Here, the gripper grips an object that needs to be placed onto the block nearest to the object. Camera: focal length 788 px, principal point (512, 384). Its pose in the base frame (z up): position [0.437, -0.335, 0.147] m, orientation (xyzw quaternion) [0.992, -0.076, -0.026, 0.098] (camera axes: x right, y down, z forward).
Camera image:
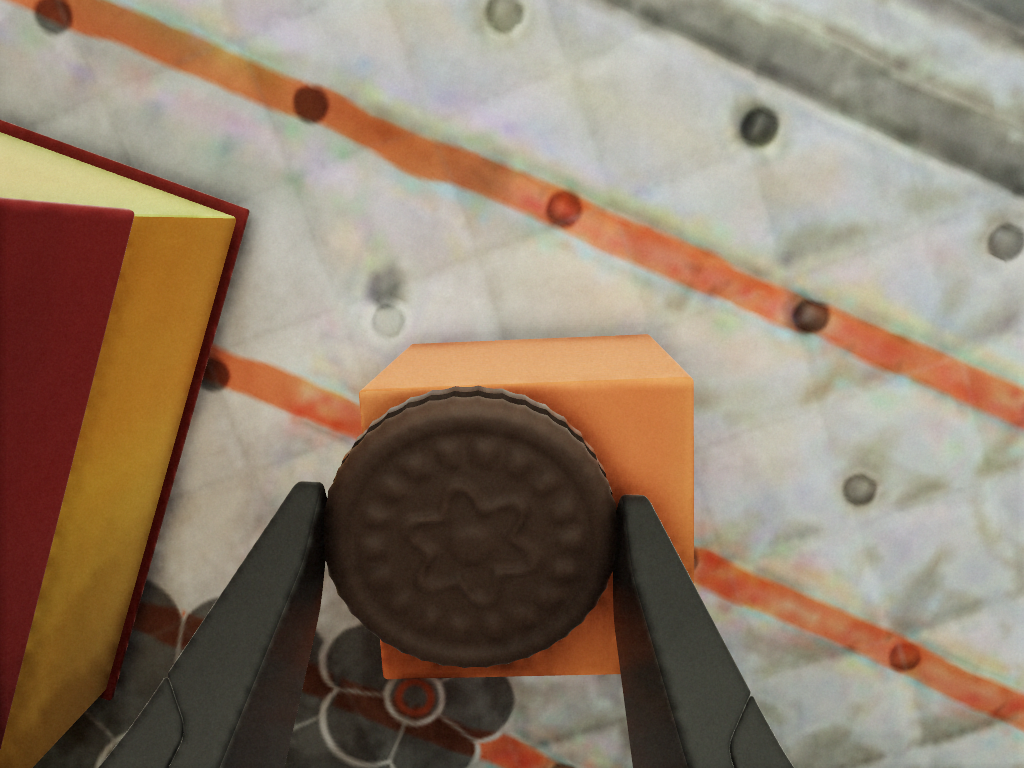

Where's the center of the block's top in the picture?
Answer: (531, 536)
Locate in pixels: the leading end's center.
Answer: (472, 517)
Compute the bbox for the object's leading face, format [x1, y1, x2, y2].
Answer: [331, 383, 612, 638]
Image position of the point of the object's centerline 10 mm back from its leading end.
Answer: (470, 546)
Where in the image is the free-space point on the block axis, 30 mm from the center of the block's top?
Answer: (528, 617)
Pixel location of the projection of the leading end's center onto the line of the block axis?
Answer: (530, 554)
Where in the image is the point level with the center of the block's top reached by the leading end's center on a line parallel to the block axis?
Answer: (476, 501)
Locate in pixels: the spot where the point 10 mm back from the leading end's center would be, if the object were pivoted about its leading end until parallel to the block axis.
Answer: (467, 540)
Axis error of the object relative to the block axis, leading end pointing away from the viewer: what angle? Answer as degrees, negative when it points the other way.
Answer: -5
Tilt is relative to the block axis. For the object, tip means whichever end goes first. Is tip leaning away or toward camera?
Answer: toward
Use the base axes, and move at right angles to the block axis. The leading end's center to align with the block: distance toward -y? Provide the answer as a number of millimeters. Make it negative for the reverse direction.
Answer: 8.0
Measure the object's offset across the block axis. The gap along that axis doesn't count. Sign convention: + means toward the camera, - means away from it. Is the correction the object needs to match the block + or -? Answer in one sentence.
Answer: The correction is -.
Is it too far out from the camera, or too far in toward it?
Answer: Too far in toward the camera, 5.3 mm.
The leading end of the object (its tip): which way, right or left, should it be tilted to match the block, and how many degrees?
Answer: Right, 4°
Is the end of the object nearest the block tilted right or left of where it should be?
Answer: left
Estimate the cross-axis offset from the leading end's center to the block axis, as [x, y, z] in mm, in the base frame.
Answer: [8.8, -8.0, 0.0]
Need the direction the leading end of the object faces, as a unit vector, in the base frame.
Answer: [-0.04, 0.10, -0.99]
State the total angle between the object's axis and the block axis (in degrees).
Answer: 6°
